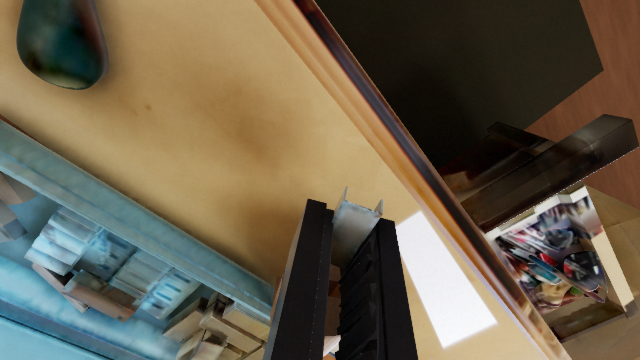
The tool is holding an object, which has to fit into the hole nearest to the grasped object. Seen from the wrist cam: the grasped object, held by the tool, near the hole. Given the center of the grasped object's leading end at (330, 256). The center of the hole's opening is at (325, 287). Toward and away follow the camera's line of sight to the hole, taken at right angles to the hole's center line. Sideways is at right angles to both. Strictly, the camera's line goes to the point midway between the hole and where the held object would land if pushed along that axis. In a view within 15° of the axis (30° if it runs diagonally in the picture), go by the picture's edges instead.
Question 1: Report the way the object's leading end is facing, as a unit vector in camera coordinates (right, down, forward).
[-0.26, 0.70, 0.66]
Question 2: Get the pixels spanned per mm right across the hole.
2.4
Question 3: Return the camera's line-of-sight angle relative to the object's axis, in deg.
34
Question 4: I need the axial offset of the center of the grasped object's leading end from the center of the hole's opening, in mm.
18.7
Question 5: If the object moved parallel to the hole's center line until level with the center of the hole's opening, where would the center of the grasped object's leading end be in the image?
(318, 278)
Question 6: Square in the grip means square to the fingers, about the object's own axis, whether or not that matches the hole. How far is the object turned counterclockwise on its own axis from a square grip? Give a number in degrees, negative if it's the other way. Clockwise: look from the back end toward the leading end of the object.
-7
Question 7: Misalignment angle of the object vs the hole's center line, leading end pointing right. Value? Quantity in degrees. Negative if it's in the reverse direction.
-1
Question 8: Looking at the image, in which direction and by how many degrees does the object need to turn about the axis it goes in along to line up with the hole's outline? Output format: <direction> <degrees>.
counterclockwise 10
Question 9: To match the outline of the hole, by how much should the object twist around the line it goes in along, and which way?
Anticlockwise, 10°.
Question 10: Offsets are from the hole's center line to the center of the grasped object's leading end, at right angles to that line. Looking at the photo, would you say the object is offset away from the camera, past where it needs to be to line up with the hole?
Yes
